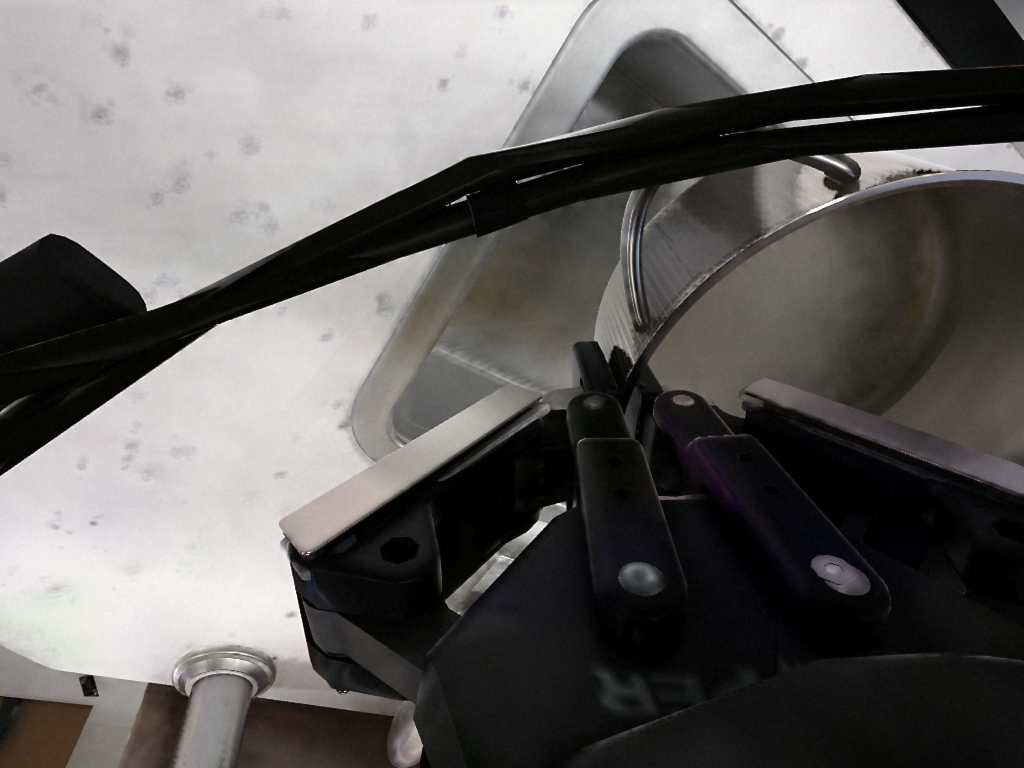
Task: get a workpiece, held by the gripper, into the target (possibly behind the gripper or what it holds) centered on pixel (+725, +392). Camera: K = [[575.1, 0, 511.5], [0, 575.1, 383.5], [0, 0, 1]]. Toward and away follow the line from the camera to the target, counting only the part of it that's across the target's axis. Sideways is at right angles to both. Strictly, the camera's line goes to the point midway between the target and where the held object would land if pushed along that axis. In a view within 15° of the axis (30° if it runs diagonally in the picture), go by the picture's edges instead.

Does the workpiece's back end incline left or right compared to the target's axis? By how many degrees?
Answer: Left, 5 degrees
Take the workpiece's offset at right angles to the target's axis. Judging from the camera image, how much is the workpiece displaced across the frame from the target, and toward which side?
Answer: 27.4 mm toward the right
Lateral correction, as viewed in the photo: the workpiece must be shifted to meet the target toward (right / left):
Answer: Left
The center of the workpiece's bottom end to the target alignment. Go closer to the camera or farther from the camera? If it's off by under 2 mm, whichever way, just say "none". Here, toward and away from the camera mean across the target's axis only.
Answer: Farther
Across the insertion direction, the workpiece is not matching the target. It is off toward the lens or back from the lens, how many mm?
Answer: Toward the lens, 29.1 mm.
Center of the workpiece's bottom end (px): [759, 314]
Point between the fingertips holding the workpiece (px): [602, 368]
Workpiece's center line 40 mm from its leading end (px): [816, 380]
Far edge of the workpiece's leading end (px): [828, 396]
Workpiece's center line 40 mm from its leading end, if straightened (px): [830, 378]
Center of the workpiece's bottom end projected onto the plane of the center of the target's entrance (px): [745, 302]
